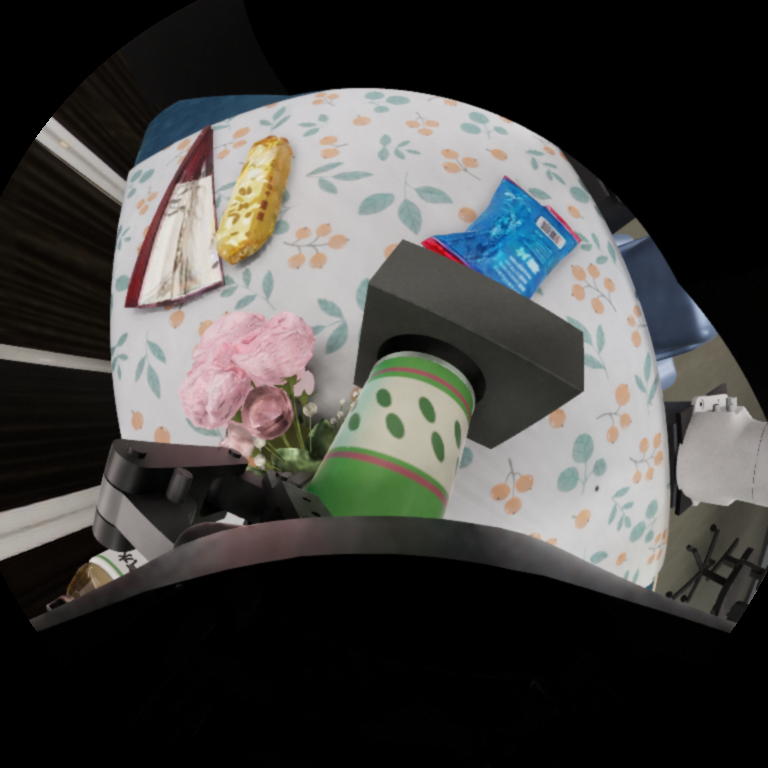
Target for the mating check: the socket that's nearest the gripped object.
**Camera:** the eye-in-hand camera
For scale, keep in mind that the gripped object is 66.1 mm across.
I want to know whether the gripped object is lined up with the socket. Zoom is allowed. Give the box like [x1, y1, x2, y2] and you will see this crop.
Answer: [310, 310, 560, 560]
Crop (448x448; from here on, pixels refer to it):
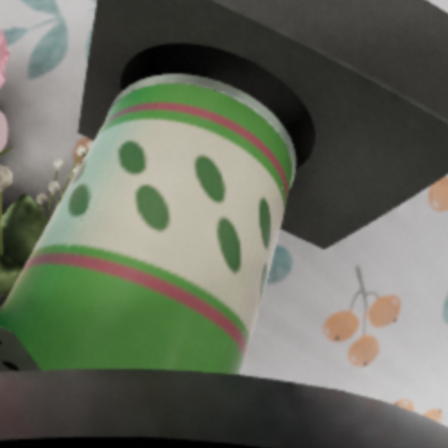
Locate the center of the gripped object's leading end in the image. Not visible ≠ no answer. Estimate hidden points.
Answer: x=199, y=149
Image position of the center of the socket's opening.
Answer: x=214, y=118
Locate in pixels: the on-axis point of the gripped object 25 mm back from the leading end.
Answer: x=176, y=208
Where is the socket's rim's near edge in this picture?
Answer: x=240, y=56
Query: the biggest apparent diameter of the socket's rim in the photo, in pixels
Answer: 205
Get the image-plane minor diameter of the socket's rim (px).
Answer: 116
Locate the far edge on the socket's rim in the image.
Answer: x=195, y=163
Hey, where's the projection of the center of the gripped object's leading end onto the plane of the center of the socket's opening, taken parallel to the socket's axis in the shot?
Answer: x=209, y=126
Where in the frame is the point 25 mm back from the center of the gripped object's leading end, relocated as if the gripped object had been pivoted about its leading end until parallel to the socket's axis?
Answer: x=171, y=212
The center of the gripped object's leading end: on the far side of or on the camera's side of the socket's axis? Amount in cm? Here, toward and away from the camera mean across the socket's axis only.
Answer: 0.57 cm to the far side
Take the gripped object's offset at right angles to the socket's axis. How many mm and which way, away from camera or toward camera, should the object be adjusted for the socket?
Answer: 5.7 mm toward the camera.
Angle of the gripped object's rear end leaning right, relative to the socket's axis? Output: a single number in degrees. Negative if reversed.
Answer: +2
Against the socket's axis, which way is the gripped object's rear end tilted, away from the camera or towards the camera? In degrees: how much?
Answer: 9 degrees towards
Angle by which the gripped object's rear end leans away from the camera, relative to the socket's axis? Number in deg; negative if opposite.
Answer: -9
